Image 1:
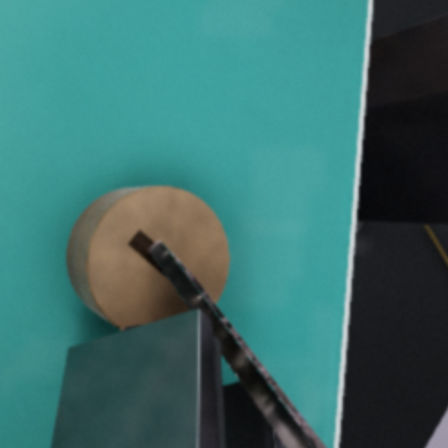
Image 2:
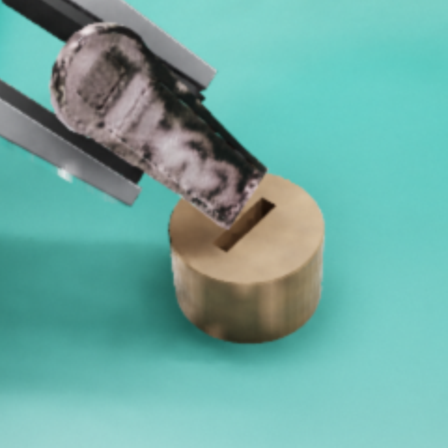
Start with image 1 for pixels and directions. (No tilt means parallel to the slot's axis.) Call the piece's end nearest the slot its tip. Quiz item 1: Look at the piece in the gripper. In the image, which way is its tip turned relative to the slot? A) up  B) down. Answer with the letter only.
A
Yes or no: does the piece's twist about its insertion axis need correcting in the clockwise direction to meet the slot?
No
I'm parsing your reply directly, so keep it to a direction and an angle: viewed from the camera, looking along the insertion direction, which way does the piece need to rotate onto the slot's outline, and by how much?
counterclockwise 3°
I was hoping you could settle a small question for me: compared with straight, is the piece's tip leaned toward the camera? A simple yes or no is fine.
Yes
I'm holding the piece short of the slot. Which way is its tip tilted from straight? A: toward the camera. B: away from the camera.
A
